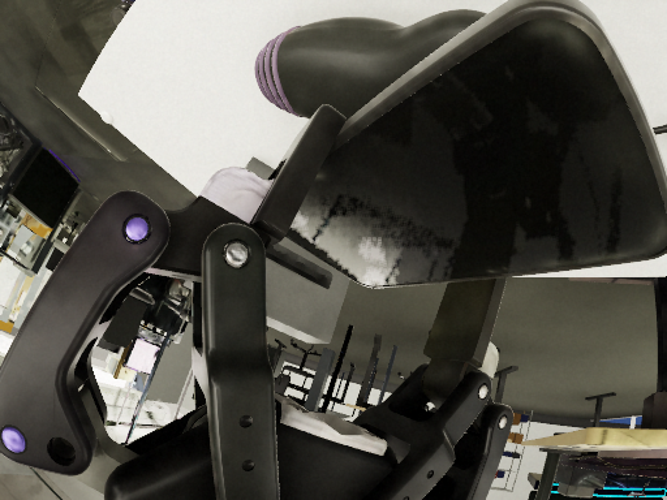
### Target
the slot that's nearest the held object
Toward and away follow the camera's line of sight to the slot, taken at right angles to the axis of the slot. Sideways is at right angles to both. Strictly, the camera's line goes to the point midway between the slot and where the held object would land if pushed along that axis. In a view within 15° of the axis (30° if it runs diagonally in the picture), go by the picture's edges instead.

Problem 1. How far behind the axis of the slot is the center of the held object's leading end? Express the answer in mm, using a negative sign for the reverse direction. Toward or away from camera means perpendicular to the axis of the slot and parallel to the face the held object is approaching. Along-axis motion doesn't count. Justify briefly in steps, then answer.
Leading end at [315, 245], slot at [287, 258]
Gap along the axis ≈ 60.9 mm
Pushed straight in, it lands at [268, 267]
Its miss has a component of 21.5 px toward the viewer
Scale that way ≈ 1.45 px/mm
Offset = 21.5 / 1.45 = 14.8 mm
Answer: -14.8
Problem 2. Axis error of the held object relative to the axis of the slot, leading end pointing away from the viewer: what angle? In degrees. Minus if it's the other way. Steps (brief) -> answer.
Leading end at [315, 245]
50 mm back along its center line: [380, 224]
If it were straight, that would be at [385, 213]
The difference has a component of 8.6 px toward the viewer
At about 2.11 px/mm, that's 8.6 / 2.11 = 4.1 mm
Its tail end leans asin(4.1 / 50) = 5° that way, so its leading end points away from the viewer
Answer: 5
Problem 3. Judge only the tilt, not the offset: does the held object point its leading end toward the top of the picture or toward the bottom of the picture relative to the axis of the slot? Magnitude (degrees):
up, 3°
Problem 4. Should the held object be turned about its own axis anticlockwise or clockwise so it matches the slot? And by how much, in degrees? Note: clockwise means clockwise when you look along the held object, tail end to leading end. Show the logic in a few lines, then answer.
Across its leading end, its midline runs from [263, 211] to [362, 276]
Matched to the slot, that would run from [261, 215] to [363, 272]
So it's rolled about 4° clockwise
Answer: anticlockwise, 4°
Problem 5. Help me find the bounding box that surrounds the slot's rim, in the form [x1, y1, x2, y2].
[235, 224, 334, 290]
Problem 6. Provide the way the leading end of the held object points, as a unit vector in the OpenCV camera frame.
[-0.48, 0.13, 0.87]
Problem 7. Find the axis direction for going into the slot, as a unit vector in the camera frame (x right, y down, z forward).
[-0.52, 0.21, 0.83]
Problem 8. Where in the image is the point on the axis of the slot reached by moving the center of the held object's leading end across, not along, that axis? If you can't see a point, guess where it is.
[339, 234]
